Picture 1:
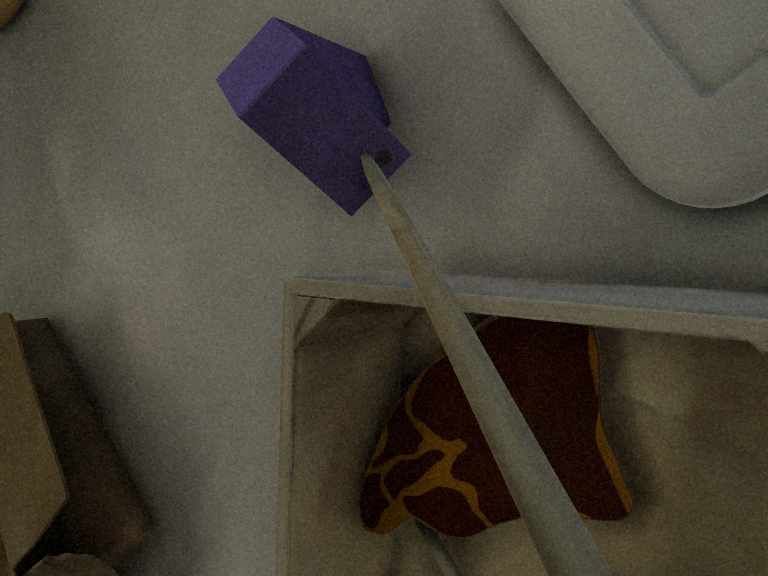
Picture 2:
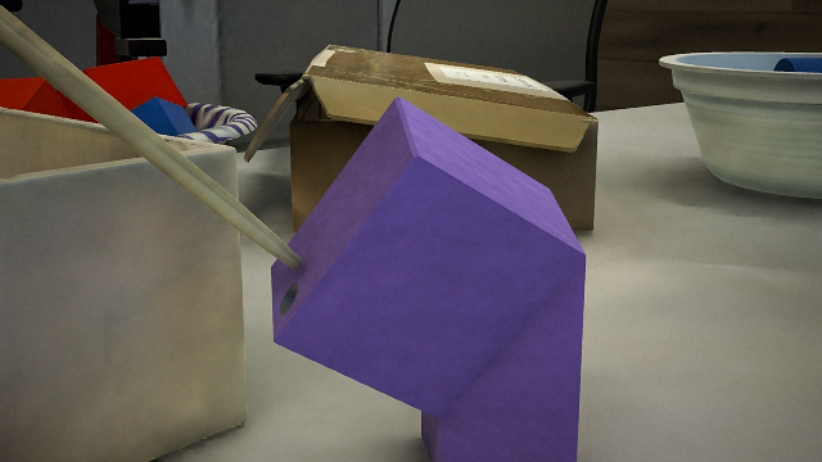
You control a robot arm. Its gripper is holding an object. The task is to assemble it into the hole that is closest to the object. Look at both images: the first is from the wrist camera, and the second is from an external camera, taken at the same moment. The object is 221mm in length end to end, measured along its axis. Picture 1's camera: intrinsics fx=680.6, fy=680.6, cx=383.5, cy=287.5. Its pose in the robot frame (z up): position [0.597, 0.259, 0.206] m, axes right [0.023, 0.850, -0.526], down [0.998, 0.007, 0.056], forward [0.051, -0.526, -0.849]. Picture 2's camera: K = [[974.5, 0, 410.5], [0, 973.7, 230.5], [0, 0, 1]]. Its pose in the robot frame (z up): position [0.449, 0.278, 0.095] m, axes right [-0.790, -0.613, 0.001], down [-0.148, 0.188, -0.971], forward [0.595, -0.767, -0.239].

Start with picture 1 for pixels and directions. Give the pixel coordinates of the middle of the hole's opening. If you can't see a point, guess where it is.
(383, 158)
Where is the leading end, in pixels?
(364, 156)
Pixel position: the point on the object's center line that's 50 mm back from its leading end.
(398, 221)
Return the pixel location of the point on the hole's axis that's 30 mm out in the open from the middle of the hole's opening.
(425, 200)
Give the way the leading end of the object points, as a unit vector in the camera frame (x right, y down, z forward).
[-0.17, -0.45, 0.88]
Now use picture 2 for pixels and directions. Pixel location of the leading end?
(298, 265)
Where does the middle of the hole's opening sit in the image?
(288, 298)
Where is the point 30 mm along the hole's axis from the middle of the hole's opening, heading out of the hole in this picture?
(138, 225)
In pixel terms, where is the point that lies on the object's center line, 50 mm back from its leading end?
(72, 82)
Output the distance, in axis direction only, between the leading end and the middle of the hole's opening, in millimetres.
1 mm
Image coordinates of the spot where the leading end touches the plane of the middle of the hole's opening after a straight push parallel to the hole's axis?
(304, 268)
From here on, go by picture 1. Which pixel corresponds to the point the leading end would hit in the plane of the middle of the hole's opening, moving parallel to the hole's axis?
(363, 154)
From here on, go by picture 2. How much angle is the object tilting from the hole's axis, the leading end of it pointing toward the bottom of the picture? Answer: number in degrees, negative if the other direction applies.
11.4
